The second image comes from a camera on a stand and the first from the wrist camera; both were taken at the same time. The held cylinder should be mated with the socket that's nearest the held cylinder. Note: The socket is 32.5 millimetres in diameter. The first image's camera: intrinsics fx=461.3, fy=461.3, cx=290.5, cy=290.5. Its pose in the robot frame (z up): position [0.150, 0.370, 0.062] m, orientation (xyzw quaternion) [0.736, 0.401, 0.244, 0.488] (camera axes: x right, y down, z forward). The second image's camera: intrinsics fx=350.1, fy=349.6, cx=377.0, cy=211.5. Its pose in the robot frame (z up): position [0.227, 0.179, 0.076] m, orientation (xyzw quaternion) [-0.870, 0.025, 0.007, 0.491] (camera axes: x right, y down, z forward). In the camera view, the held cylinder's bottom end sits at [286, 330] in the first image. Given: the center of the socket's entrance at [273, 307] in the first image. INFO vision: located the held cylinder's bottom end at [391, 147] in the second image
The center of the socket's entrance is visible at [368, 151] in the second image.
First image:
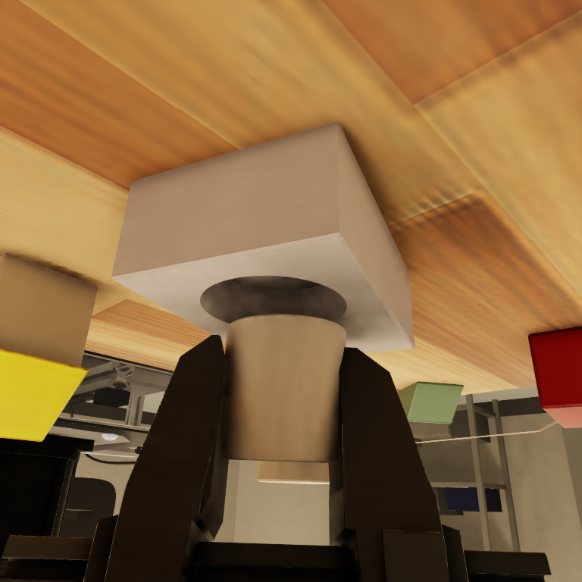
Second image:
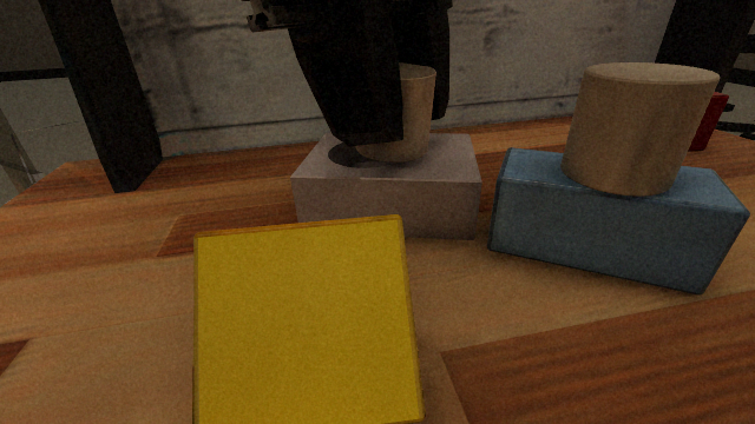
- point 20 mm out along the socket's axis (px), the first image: [269, 397]
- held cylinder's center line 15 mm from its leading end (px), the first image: [284, 394]
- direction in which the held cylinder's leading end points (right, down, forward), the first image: [0.03, -0.94, 0.34]
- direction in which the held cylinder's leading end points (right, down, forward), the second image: [-0.02, 0.84, 0.55]
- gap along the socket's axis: 2.2 mm
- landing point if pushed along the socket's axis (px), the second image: [391, 153]
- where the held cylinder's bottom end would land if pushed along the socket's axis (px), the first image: [286, 321]

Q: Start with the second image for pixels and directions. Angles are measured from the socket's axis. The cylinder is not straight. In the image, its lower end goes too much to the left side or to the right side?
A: left

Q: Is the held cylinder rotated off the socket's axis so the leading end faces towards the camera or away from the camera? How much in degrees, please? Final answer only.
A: 2° away

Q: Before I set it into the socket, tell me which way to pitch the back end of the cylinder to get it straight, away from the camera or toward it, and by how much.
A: Away from the camera by 2°

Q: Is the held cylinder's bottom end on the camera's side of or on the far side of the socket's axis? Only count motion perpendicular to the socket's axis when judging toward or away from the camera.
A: camera's side

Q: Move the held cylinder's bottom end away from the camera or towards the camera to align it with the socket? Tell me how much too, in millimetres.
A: 2.5 mm away

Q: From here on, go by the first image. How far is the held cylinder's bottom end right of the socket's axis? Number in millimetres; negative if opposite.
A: 3.2

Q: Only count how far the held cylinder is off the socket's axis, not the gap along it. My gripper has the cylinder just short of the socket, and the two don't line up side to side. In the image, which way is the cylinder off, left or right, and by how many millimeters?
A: Right, 3.2 mm
